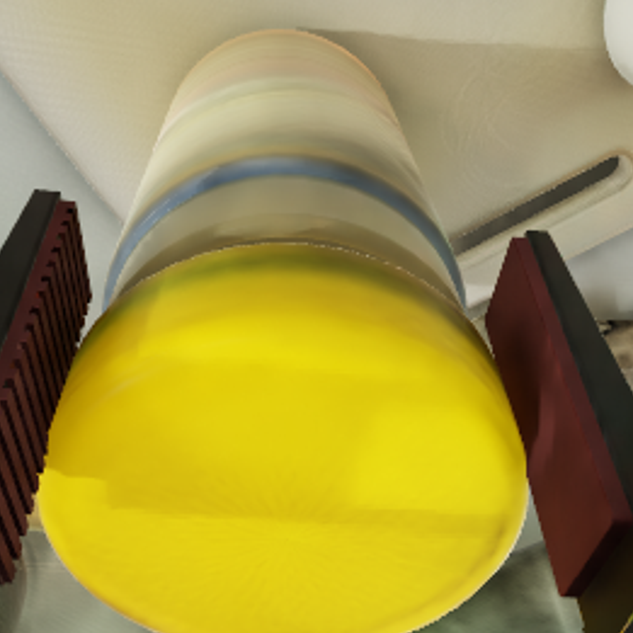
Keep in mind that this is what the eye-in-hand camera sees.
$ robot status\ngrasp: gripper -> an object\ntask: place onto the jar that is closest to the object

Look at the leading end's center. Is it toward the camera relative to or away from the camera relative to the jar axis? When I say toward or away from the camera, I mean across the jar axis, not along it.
away

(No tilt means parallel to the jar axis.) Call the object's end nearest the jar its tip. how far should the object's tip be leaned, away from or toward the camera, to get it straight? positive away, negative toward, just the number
+4.2°

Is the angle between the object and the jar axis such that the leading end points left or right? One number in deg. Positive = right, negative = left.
0.8

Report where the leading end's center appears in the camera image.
(288, 439)

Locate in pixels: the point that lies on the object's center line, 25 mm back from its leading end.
(288, 528)

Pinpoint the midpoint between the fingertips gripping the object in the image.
(297, 232)

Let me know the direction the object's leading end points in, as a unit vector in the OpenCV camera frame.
[-0.05, -0.71, 0.70]

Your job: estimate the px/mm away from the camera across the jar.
3.6

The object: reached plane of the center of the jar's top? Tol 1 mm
no

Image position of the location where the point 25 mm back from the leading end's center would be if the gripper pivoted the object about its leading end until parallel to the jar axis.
(290, 522)

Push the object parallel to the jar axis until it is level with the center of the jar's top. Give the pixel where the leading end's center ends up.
(287, 414)
